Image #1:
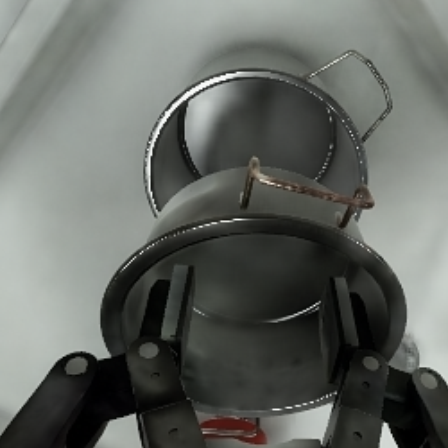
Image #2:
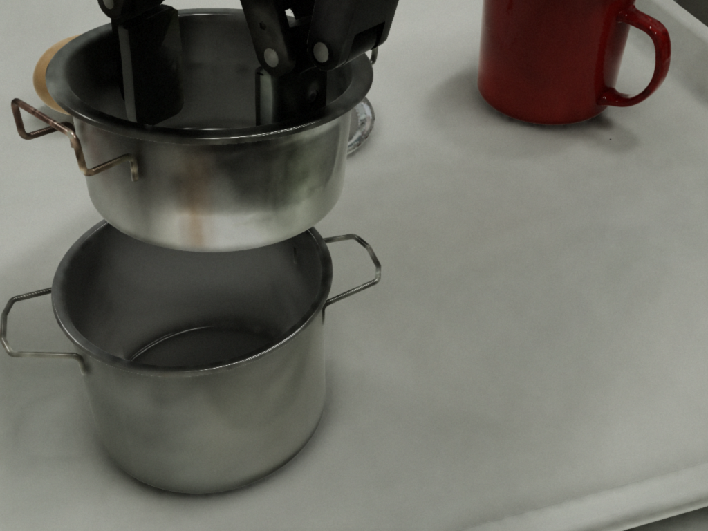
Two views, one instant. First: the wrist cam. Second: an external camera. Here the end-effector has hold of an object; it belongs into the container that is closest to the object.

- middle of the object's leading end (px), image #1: (258, 256)
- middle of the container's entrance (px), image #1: (259, 190)
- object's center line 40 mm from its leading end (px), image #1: (259, 329)
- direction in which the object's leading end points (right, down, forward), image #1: [-0.08, -0.69, 0.72]
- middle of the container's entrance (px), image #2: (193, 271)
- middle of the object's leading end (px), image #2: (218, 187)
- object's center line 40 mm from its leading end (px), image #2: (213, 78)
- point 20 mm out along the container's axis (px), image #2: (187, 225)
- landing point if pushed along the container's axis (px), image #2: (224, 242)
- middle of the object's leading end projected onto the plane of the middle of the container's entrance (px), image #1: (258, 227)

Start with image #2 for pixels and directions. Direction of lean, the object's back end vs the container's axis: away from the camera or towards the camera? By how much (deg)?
away, 5°

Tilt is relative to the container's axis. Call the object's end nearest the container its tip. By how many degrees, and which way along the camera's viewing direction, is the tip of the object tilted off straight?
5° toward the camera

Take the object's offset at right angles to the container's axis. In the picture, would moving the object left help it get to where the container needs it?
Yes

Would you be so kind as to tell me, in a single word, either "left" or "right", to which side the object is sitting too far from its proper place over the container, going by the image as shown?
right

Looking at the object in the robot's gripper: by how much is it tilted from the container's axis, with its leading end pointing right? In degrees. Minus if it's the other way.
-3

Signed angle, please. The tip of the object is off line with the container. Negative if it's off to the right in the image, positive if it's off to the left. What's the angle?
3°

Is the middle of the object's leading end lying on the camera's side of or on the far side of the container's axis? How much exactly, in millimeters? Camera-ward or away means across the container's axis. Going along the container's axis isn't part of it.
far side, 13.6 mm

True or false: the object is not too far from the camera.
False
